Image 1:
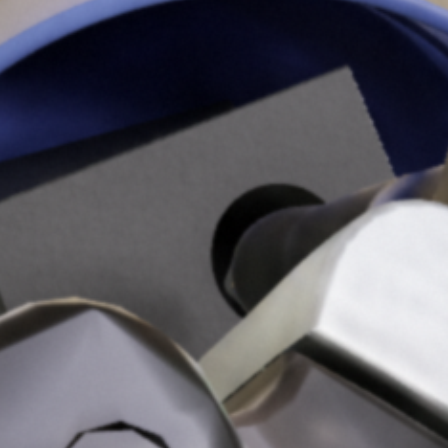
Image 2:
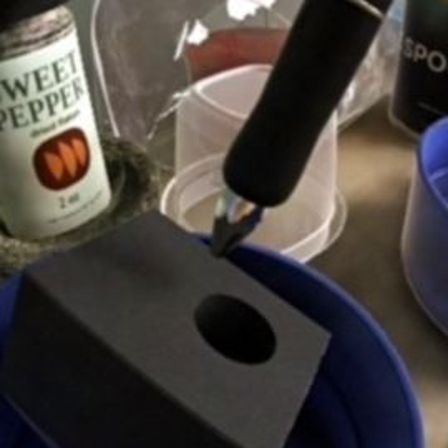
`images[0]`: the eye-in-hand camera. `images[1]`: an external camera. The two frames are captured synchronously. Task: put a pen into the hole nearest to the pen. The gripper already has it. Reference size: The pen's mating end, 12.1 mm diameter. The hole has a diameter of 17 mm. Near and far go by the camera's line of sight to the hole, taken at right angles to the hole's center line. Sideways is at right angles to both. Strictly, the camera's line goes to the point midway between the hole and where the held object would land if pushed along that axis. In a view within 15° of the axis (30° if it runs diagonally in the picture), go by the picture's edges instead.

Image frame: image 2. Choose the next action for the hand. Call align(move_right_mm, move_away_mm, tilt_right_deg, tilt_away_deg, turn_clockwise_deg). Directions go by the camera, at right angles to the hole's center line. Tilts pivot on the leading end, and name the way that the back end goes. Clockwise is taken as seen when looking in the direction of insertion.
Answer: align(10.2, -0.9, 1, 1, 0)
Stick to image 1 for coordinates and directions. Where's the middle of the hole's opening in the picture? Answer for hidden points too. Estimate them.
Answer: [282, 257]
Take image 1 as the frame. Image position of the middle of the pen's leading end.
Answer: [236, 283]
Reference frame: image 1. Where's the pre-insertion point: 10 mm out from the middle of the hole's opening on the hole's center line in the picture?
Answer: [316, 247]
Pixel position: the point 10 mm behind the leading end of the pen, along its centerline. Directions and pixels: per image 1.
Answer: [269, 276]
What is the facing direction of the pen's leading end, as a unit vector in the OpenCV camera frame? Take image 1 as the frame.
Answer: [-0.39, 0.11, 0.91]
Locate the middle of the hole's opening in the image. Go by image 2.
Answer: [236, 327]
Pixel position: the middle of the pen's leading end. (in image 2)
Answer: [216, 253]
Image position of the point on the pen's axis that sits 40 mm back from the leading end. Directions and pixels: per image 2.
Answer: [328, 40]
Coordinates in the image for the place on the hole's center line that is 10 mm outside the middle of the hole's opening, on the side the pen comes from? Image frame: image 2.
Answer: [263, 290]
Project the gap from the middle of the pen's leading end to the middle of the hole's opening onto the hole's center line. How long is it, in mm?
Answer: 10.5 mm
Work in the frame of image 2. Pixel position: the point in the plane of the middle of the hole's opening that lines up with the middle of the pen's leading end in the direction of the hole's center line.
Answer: [191, 295]
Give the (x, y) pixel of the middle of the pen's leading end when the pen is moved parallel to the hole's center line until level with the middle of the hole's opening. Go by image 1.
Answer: [204, 293]
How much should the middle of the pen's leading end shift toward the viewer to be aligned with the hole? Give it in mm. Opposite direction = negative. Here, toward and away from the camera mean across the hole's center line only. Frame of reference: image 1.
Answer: -10.2
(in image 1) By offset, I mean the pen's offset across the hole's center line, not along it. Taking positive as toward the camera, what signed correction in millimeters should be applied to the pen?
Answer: -10.2 mm
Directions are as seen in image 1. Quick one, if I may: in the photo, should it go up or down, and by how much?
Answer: Up, 1.2 mm
